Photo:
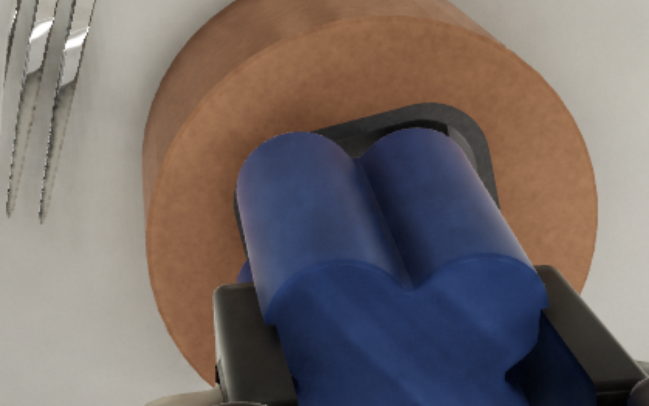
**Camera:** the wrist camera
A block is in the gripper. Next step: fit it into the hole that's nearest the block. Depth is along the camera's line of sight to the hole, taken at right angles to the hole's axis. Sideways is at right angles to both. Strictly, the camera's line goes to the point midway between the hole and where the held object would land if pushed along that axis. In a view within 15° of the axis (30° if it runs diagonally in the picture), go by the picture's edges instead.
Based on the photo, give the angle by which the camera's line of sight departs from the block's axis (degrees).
31 deg
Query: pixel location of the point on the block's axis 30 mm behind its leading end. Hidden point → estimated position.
[389, 341]
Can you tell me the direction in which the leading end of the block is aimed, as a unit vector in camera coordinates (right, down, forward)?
[-0.08, -0.43, 0.90]
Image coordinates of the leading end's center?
[350, 234]
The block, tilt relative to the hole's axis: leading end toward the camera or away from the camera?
toward
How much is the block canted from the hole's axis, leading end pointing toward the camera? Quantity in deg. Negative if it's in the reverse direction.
+6
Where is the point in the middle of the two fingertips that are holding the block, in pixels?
[379, 332]
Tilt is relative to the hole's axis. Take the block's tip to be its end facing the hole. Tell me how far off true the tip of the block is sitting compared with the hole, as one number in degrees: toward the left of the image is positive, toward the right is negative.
-3°
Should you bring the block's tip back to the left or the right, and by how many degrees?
The left, 3°
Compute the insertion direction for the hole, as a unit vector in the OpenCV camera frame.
[-0.07, -0.32, 0.94]
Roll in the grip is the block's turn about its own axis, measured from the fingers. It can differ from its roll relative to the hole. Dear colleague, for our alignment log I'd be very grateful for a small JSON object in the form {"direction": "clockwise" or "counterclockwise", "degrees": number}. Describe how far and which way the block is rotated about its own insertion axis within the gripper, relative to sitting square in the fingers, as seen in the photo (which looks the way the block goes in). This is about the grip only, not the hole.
{"direction": "clockwise", "degrees": 2}
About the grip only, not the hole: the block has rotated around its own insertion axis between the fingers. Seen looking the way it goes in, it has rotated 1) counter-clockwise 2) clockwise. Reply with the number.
2
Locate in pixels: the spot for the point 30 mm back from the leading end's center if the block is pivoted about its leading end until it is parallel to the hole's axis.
[390, 319]
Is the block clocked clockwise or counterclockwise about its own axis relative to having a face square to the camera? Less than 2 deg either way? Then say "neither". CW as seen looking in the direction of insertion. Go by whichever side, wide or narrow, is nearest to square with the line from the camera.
clockwise
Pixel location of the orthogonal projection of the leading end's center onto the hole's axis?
[388, 266]
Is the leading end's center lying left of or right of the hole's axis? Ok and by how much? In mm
left, 3 mm
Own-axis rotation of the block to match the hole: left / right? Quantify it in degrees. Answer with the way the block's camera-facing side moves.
left, 14 deg
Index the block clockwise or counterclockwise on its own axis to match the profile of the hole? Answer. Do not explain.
counterclockwise
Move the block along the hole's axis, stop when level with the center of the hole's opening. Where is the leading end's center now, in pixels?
[338, 209]
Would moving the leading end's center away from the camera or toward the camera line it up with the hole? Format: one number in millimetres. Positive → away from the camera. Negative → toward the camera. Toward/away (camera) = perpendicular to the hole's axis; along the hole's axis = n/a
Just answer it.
+8
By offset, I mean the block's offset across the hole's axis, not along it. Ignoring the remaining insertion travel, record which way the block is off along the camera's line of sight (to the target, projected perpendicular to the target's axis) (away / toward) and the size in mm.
Toward, 8 mm
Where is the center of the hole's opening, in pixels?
[375, 241]
